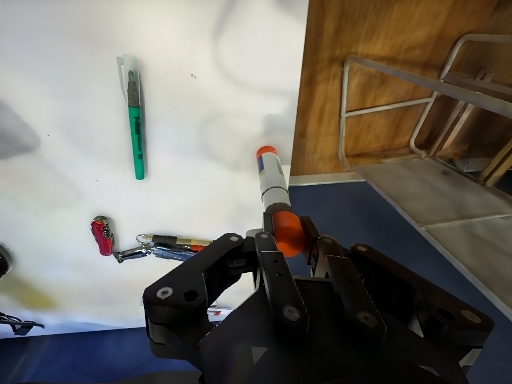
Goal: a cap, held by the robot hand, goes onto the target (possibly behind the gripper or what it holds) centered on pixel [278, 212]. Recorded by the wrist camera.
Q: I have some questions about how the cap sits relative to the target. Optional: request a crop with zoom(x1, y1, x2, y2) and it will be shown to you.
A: zoom(230, 180, 330, 280)
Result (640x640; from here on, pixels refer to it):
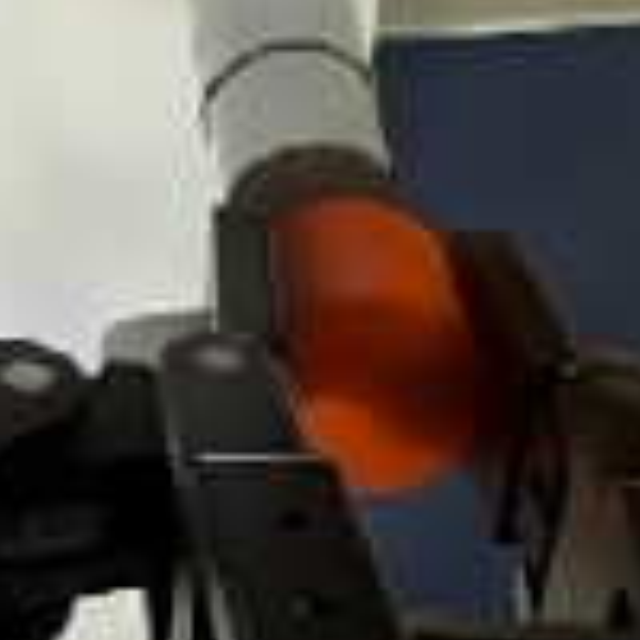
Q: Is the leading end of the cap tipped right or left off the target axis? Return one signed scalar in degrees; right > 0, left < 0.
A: 0
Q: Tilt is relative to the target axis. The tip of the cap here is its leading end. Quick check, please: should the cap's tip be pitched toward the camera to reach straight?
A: Yes
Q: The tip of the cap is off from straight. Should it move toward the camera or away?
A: toward
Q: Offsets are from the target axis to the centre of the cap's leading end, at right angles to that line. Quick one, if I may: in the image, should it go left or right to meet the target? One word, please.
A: left
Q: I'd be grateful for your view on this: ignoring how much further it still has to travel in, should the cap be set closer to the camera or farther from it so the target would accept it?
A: closer
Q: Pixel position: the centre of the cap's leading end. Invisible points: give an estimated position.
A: (345, 292)
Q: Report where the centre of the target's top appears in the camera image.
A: (309, 204)
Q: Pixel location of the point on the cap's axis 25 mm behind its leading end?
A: (368, 399)
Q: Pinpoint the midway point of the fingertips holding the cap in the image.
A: (345, 286)
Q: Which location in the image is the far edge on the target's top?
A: (321, 260)
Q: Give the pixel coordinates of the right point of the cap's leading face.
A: (447, 272)
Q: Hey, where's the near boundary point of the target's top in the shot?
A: (296, 144)
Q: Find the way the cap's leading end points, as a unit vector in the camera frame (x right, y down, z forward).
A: [0.02, -0.33, 0.94]
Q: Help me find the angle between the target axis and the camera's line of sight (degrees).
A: 48 degrees
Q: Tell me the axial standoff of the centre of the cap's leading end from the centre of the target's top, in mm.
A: 11.1 mm
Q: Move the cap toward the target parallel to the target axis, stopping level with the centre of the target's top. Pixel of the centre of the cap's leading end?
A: (331, 230)
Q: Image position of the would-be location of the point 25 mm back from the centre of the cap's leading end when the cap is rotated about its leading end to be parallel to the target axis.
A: (380, 456)
